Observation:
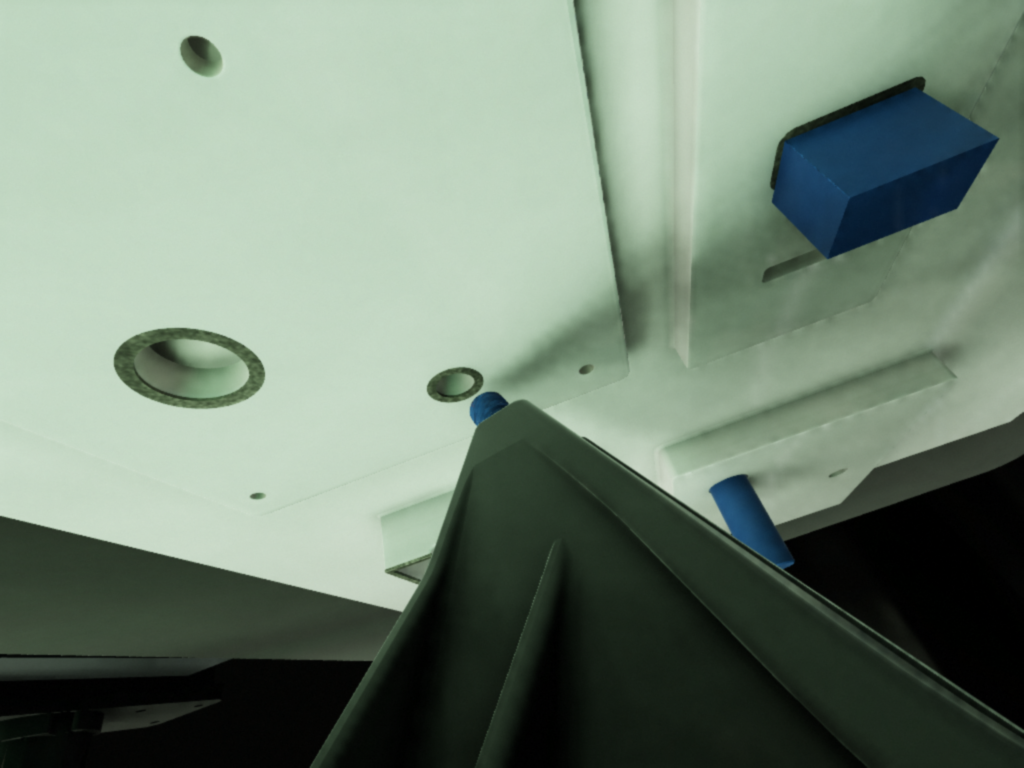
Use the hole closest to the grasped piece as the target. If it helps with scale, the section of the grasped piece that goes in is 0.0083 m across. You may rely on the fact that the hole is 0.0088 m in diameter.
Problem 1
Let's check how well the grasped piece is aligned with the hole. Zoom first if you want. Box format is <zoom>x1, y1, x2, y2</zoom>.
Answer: <zoom>410, 330, 560, 480</zoom>
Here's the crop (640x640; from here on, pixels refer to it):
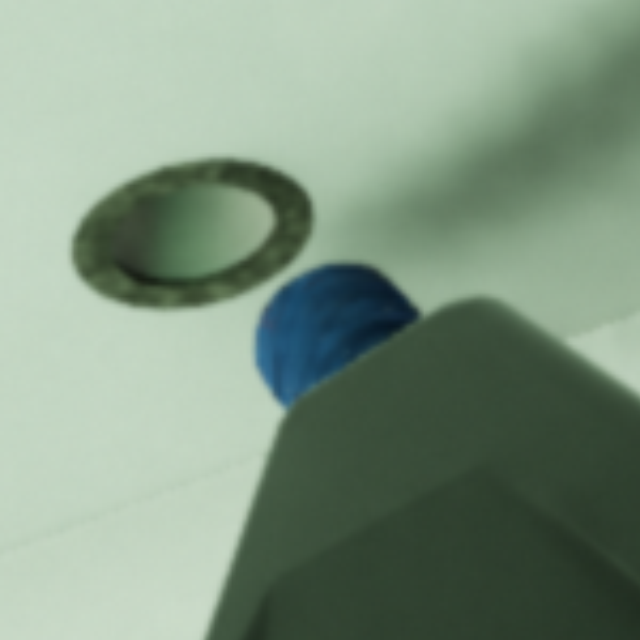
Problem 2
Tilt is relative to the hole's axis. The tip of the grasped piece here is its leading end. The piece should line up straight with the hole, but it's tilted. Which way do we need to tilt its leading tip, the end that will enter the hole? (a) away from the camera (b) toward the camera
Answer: b
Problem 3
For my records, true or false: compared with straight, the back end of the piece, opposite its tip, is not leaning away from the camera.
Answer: True
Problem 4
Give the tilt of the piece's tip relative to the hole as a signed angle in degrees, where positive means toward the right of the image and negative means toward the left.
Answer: -10°
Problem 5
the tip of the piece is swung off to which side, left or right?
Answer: left
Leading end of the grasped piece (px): [329, 333]
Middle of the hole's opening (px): [194, 238]
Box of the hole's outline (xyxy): [109, 184, 276, 288]
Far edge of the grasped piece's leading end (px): [354, 401]
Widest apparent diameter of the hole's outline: 170 px
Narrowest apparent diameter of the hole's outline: 99 px
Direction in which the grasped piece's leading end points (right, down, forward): [-0.34, -0.31, 0.89]
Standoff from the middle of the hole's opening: 7.7 mm
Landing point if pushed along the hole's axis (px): [297, 214]
